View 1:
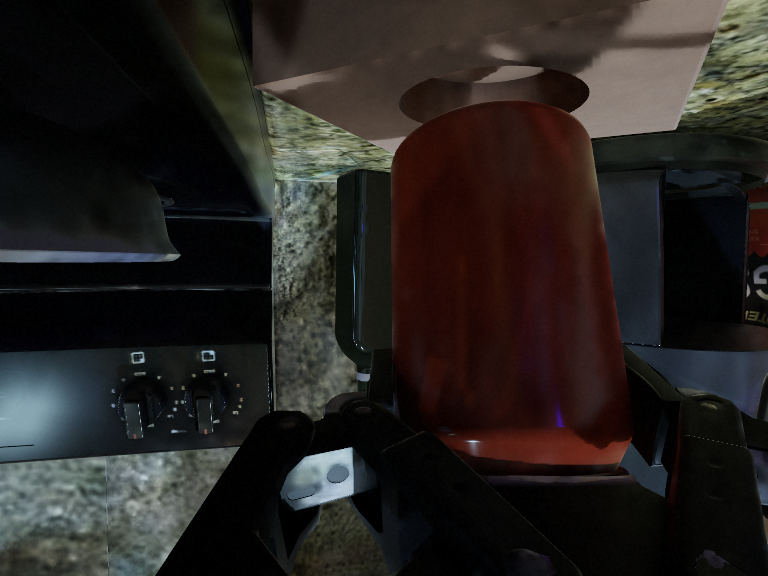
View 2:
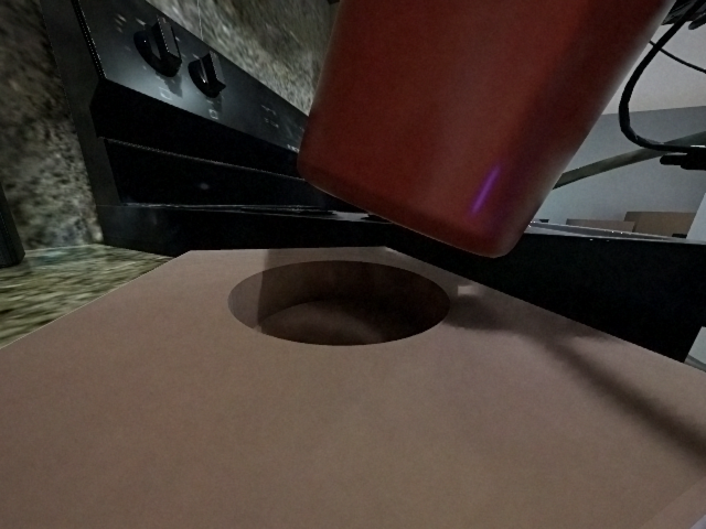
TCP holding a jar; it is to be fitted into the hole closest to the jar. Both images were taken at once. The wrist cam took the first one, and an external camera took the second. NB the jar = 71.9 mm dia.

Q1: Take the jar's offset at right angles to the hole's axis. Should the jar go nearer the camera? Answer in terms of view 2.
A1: Yes
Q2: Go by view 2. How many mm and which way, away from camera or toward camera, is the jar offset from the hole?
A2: 3 mm away from the camera.
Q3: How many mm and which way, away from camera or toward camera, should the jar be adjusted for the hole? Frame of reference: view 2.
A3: 3 mm toward the camera.
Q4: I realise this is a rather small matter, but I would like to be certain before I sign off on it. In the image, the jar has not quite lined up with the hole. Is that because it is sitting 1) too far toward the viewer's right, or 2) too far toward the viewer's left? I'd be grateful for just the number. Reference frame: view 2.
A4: 1
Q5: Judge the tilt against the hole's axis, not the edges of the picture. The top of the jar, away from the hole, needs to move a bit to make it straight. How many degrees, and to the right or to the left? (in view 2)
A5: 20° to the left
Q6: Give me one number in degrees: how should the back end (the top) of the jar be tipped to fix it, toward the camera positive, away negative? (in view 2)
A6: -3°
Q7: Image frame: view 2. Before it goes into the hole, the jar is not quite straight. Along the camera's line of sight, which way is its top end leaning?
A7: Toward the camera
